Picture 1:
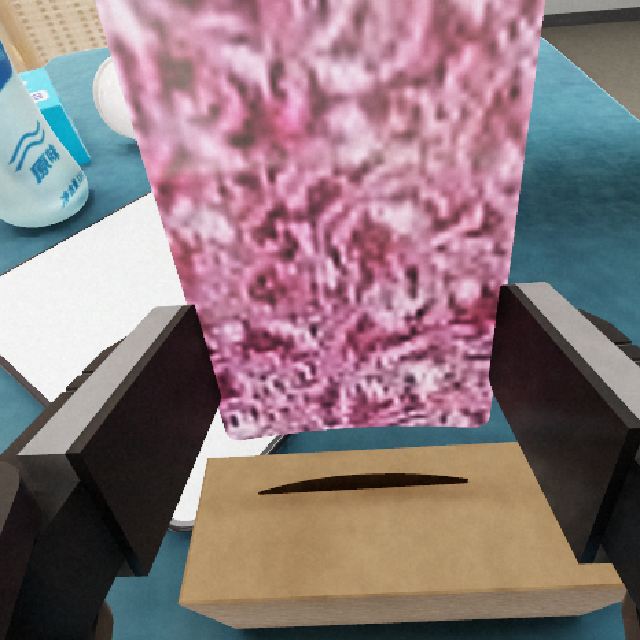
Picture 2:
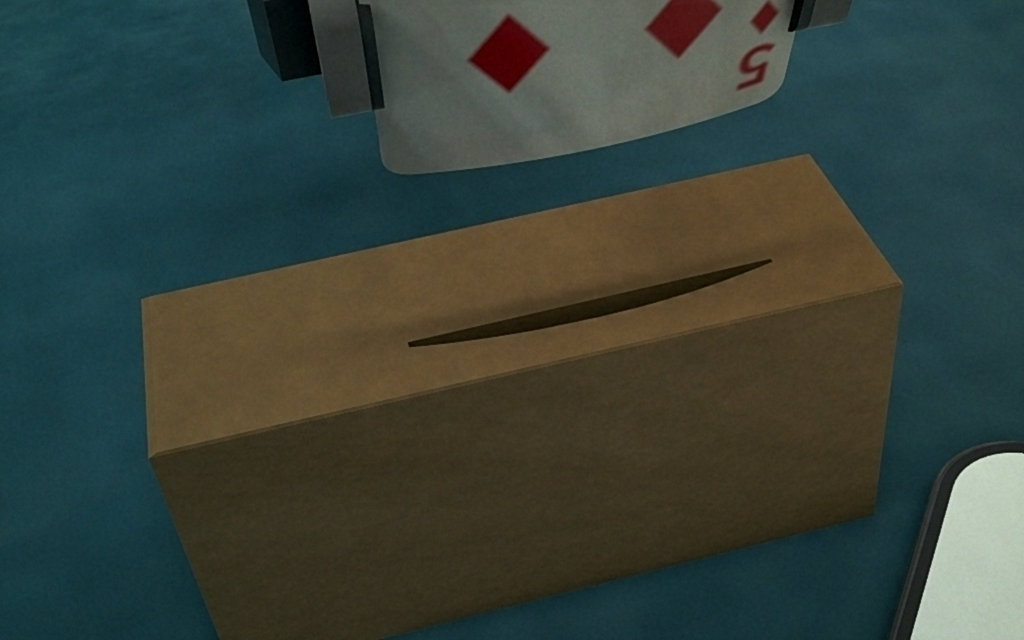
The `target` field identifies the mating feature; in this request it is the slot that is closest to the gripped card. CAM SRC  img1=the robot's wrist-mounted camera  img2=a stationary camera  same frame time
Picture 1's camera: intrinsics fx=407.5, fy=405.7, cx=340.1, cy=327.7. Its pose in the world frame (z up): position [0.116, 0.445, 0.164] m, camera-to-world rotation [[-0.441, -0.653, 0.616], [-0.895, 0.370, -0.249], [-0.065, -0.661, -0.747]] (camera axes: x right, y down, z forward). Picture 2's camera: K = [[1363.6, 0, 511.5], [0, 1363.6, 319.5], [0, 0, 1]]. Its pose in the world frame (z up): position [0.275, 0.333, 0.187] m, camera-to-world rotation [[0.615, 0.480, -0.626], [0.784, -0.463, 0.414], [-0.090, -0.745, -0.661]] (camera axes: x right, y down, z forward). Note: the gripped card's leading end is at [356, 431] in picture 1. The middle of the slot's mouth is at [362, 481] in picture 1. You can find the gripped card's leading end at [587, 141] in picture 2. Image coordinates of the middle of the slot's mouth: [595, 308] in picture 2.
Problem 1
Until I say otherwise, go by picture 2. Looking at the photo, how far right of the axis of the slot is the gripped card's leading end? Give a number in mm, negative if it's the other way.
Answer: 0.4
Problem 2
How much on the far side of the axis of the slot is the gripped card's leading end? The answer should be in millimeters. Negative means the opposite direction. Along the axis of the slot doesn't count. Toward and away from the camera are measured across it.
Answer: 0.3
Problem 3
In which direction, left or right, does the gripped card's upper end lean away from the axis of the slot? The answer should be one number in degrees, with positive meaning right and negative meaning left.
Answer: 4.6
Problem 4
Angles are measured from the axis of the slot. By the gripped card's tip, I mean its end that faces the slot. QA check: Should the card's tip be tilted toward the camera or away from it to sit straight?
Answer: The tip should be tilted 17.6° toward the camera.
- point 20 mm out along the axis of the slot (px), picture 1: [360, 449]
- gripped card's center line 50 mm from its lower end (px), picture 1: [338, 195]
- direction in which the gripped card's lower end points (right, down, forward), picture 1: [0.08, 0.86, 0.50]
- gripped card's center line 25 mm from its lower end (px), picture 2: [596, 10]
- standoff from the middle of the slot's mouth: 29.5 mm
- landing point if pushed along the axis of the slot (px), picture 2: [598, 306]
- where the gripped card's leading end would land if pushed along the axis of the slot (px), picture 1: [360, 482]
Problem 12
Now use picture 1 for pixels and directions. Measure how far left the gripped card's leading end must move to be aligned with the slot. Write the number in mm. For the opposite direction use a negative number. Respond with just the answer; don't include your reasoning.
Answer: -0.5
